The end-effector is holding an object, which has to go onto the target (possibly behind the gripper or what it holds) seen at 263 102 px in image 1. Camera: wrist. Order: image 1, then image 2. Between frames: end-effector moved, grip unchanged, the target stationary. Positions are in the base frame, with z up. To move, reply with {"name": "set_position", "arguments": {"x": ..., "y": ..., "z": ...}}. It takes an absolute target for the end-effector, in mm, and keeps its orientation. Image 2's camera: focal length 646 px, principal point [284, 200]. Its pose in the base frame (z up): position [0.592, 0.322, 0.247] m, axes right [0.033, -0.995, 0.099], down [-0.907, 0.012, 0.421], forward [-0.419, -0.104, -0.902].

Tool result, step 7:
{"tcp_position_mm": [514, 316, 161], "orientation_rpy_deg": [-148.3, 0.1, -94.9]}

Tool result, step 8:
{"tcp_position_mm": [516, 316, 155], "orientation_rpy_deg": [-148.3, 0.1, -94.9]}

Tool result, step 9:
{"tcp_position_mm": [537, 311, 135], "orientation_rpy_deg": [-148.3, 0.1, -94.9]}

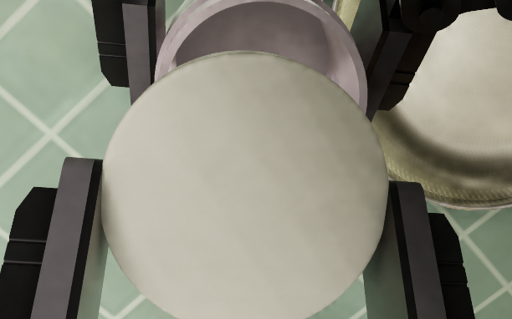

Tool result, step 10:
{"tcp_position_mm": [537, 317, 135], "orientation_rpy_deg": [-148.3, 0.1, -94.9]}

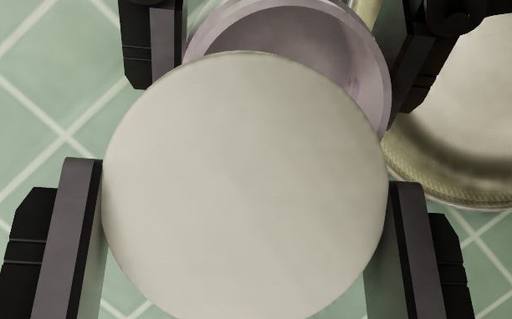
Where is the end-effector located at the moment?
[537, 317, 135]

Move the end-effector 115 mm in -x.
{"name": "set_position", "arguments": {"x": 422, "y": 317, "z": 135}}
